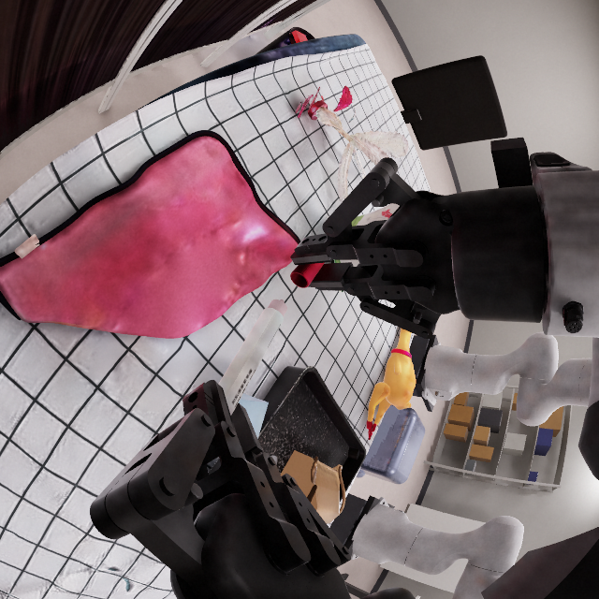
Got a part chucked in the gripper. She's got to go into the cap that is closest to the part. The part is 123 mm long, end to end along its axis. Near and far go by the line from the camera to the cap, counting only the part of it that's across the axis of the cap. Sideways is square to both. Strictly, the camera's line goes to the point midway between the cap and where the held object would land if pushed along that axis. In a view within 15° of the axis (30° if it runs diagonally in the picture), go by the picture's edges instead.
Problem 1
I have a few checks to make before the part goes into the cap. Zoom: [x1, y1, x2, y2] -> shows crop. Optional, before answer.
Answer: [220, 250, 340, 370]
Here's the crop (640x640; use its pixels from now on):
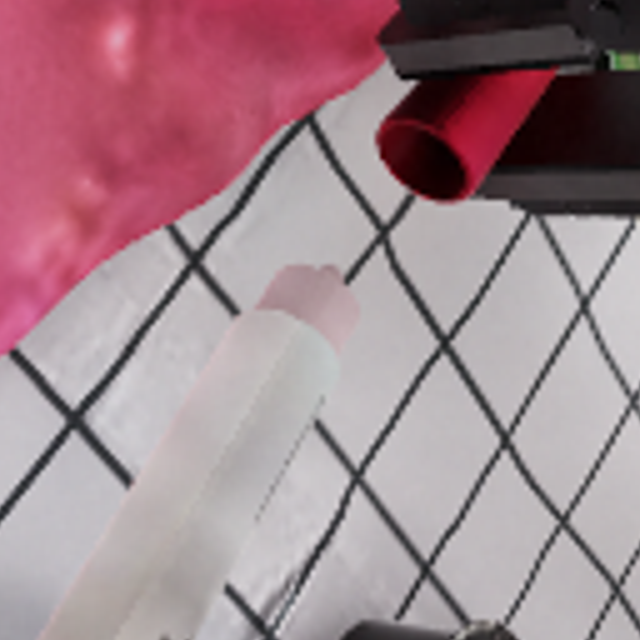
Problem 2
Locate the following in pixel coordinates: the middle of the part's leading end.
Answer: (334, 268)
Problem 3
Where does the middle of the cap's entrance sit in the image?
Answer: (422, 162)
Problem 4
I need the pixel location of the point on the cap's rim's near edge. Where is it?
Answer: (441, 140)
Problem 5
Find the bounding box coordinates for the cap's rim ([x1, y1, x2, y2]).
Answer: [381, 124, 465, 200]
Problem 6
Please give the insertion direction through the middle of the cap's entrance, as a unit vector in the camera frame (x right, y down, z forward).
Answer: [0.51, -0.68, 0.53]
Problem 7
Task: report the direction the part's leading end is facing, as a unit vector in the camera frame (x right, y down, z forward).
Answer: [0.36, -0.67, 0.65]
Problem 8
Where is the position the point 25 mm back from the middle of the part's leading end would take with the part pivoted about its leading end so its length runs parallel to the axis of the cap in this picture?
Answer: (227, 404)
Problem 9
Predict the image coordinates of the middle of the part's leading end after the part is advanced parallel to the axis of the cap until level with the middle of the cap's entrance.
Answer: (427, 151)
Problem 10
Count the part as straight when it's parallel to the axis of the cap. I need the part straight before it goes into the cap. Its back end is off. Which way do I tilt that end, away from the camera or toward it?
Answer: Away from the camera.
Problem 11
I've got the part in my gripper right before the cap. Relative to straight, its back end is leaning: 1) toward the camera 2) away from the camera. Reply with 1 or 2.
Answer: 1
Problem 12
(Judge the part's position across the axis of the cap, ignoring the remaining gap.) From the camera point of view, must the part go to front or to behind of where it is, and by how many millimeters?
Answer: To behind, 2.8 mm
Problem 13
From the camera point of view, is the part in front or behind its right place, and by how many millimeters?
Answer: In front, 2.8 mm
